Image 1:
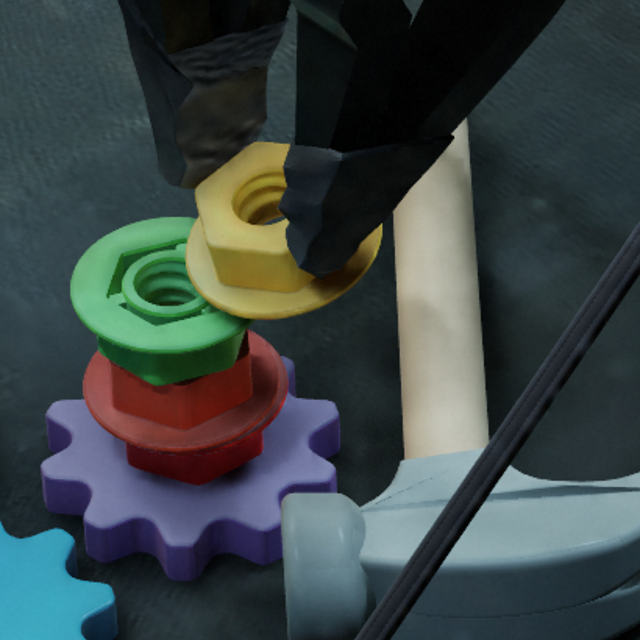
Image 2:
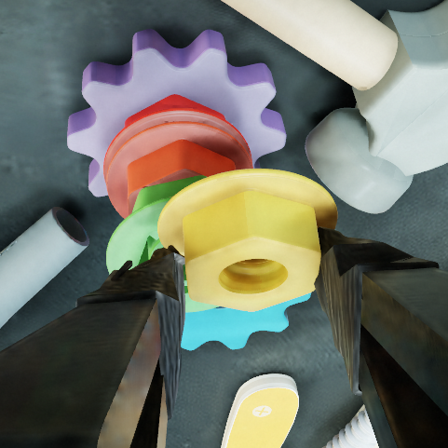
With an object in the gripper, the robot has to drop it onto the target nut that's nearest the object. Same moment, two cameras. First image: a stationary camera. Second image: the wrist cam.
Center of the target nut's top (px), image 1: (170, 280)
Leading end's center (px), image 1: (284, 244)
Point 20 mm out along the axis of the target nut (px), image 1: (164, 191)
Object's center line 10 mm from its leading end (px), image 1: (271, 206)
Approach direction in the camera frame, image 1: [0.04, 0.76, 0.65]
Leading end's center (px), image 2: (247, 221)
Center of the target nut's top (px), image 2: (188, 260)
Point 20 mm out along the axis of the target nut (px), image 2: (195, 335)
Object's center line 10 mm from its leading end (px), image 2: (252, 266)
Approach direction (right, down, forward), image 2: [-0.10, -0.66, 0.74]
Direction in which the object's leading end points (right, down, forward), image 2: [-0.07, -0.81, 0.58]
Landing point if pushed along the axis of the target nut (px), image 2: (243, 198)
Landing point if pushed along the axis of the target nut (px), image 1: (286, 273)
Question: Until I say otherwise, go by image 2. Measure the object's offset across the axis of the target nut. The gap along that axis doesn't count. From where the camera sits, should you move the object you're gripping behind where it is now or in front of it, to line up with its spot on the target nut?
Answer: Behind
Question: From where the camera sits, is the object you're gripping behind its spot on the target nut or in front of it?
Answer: In front
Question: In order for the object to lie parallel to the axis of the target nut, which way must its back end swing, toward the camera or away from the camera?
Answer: Toward
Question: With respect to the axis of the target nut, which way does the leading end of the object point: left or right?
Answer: Right
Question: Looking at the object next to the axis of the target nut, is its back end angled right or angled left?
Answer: Left
